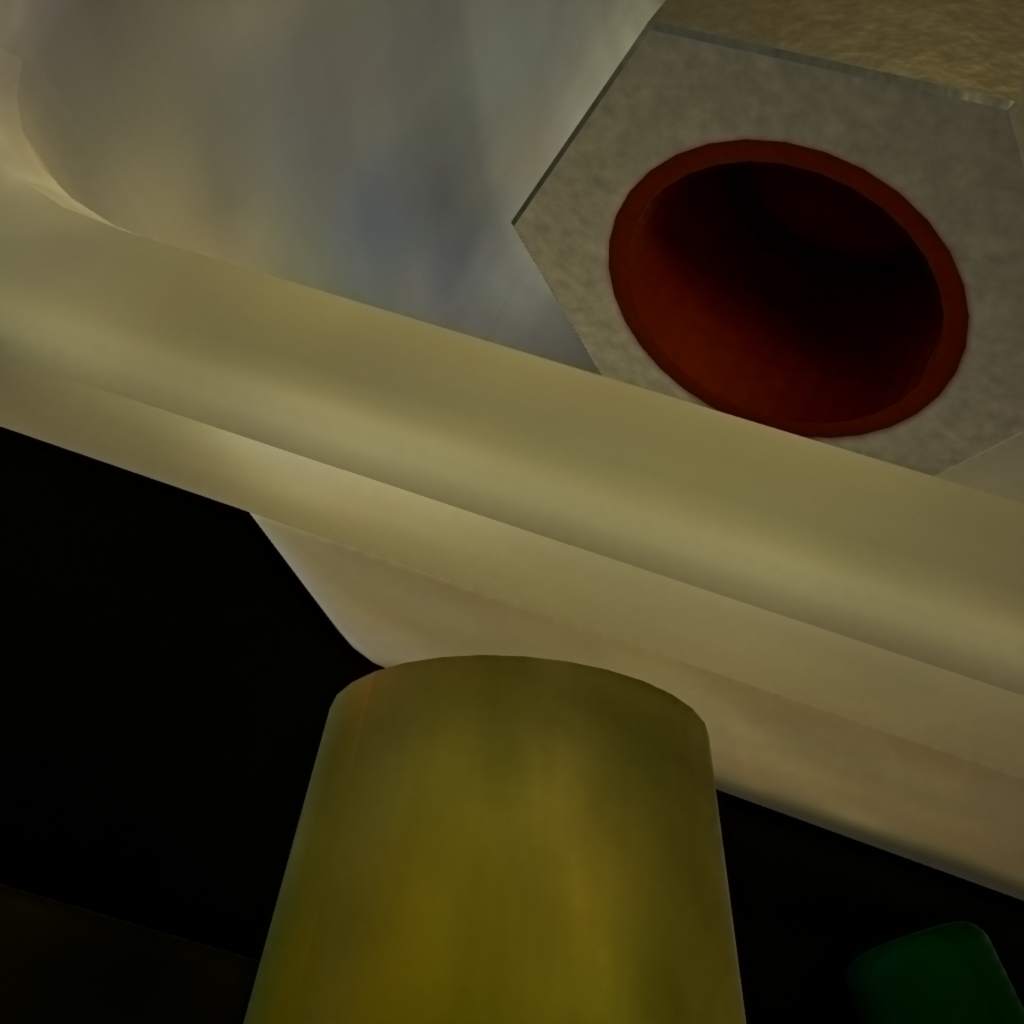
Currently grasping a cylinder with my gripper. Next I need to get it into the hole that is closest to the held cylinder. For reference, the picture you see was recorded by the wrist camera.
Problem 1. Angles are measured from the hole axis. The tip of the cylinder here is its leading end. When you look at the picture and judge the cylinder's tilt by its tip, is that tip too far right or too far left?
The tip is too far left.

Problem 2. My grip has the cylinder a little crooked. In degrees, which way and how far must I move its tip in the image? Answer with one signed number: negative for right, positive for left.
-24.0°

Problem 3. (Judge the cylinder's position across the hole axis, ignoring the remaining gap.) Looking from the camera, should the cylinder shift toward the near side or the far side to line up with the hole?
Far side

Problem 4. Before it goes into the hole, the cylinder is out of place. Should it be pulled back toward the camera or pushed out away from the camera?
Pushed out

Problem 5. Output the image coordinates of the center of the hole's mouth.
(775,304)

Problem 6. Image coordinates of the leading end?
(517,736)

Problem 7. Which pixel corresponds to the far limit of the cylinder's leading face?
(490,794)

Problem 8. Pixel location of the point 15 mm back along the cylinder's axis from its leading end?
(505,919)

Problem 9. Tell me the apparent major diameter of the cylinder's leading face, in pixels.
381

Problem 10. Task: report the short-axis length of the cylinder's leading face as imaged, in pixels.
141

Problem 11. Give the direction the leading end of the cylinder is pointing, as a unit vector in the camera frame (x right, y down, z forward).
[0.07, -0.84, 0.54]

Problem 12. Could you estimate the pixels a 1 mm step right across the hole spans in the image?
8.3

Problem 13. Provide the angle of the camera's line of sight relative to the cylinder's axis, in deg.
69.1

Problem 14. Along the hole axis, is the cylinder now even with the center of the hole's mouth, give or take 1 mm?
No

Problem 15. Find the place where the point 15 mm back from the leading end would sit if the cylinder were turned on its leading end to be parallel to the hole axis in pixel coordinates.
(428,895)
